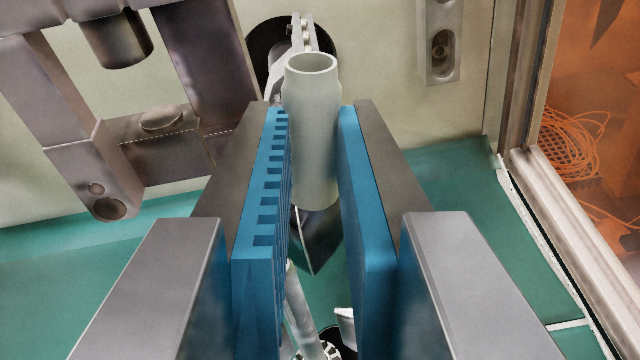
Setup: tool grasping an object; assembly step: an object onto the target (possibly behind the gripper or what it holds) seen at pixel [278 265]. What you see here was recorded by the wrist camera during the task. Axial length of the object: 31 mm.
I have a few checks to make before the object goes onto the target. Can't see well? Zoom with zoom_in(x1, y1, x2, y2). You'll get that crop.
zoom_in(180, 50, 450, 320)
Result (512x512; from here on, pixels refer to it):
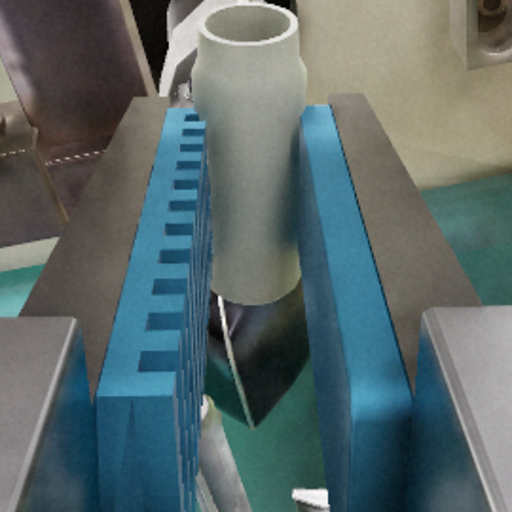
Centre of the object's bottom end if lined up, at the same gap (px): [134, 273]
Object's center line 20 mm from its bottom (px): [249, 122]
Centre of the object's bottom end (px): [252, 274]
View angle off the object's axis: 49°
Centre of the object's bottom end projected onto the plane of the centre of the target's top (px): [287, 413]
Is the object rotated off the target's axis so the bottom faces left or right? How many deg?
10° left
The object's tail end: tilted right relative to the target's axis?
Yes
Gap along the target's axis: 27 mm
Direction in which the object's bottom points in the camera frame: [0.01, 0.78, 0.63]
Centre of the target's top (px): [187, 408]
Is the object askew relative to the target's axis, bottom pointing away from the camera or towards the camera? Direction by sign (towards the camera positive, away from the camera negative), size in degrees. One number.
+2
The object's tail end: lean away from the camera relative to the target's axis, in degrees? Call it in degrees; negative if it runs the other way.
+2
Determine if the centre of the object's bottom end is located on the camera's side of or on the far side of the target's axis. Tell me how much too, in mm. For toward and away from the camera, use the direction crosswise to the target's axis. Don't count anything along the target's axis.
6 mm to the camera's side
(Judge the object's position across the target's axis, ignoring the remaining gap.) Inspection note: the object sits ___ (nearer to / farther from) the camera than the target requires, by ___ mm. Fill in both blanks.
Nearer to, 6 mm
